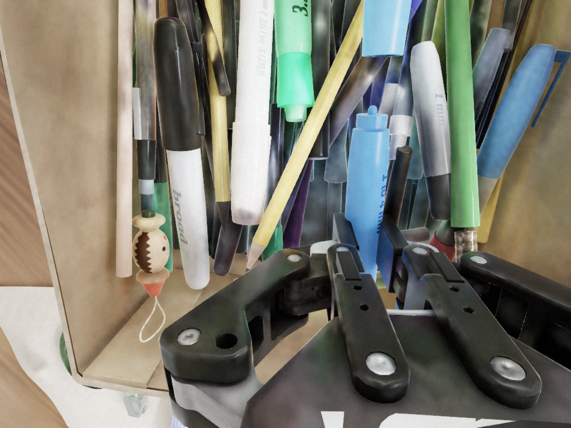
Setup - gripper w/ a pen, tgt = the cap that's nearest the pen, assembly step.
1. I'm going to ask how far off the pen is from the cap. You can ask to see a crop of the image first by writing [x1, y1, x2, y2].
[260, 20, 480, 240]
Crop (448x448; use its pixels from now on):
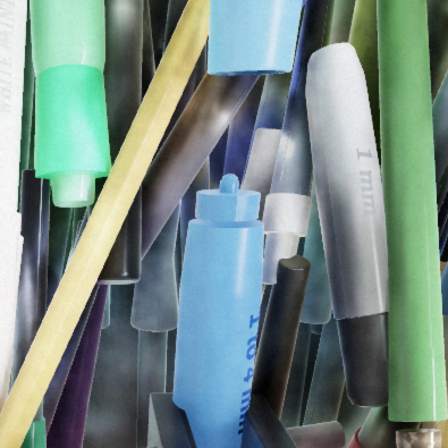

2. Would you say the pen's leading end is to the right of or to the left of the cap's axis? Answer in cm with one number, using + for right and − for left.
-0.21

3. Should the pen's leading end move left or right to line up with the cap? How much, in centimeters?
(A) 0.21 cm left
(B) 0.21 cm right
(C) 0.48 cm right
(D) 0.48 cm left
B
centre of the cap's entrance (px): (249, 72)
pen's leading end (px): (230, 173)
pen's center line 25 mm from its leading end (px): (220, 292)
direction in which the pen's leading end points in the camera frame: [-0.01, -0.92, -0.38]
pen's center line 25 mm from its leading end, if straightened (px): (220, 293)
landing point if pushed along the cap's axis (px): (237, 72)
